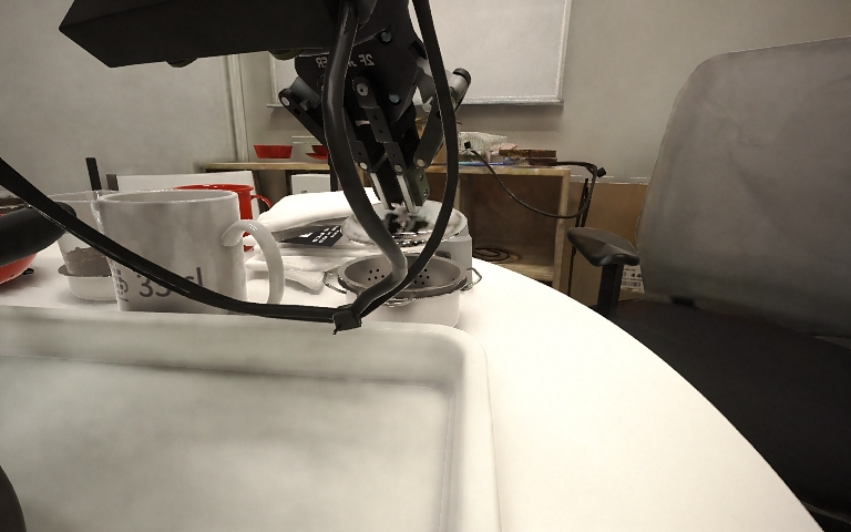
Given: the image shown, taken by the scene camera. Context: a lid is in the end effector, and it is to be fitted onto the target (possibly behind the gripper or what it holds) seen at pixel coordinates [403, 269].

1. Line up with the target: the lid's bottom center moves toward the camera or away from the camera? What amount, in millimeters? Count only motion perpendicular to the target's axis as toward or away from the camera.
Hard to tell from this view: somewhere between 11.0 mm toward and 2.0 mm away. A closer look or another angle would help.
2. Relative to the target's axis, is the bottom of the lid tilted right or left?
Right
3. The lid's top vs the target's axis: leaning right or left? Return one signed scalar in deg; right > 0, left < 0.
-4
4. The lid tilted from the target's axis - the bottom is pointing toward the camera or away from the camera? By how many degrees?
Away, 10°
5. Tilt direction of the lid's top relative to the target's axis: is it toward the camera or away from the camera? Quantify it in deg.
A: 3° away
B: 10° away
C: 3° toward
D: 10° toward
D
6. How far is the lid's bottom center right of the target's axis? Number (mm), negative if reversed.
0.6
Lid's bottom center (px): (404, 223)
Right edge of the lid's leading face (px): (466, 220)
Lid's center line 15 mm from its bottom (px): (402, 204)
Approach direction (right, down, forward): [-0.02, 0.96, 0.27]
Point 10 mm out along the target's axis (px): (403, 256)
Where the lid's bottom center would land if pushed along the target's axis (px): (403, 266)
